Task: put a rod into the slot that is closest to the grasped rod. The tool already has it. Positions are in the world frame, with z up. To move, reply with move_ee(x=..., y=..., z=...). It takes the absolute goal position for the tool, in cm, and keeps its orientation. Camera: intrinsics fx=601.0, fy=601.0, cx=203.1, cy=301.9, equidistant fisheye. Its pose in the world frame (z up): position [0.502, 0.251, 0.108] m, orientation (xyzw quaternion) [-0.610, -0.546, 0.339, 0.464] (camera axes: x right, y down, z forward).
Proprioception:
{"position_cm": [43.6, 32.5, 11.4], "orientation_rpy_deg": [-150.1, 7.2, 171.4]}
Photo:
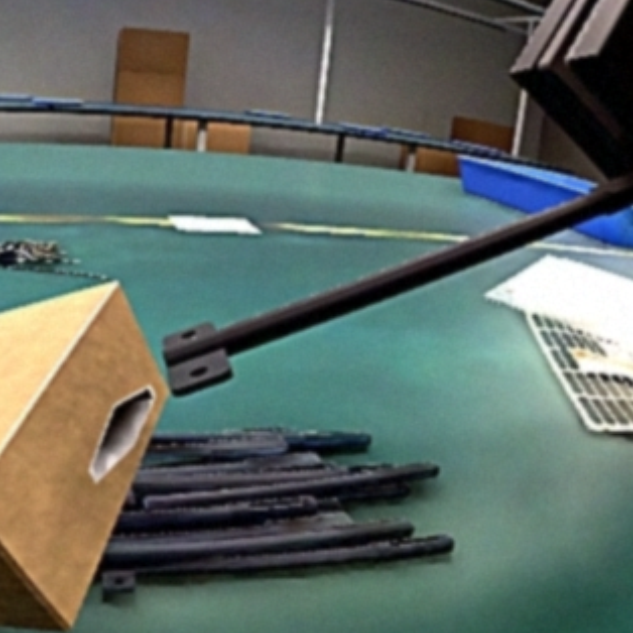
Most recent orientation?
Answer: [-150.1, 7.2, 171.4]
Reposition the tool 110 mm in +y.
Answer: move_ee(x=43.6, y=43.5, z=11.4)
